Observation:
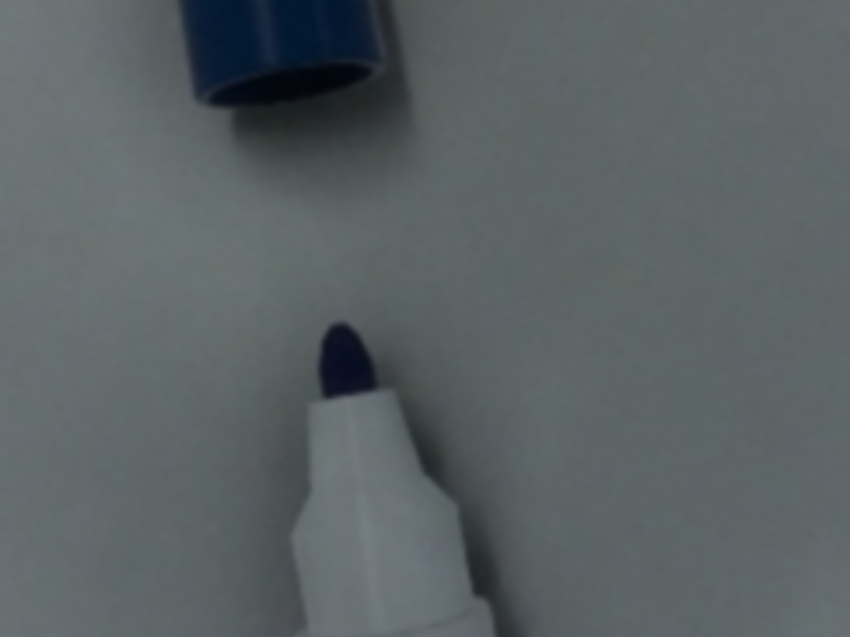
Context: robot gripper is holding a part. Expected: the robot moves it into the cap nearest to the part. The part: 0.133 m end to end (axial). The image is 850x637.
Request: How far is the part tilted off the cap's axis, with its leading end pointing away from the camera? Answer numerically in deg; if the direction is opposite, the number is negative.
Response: 7
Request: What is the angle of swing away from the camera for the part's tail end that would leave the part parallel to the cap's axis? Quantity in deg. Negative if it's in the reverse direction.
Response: 7
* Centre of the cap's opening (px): (290, 86)
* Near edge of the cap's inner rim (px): (287, 69)
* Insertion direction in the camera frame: [-0.18, -0.98, 0.02]
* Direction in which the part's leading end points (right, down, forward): [-0.18, -0.97, 0.15]
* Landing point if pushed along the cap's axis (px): (293, 81)
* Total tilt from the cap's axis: 7°
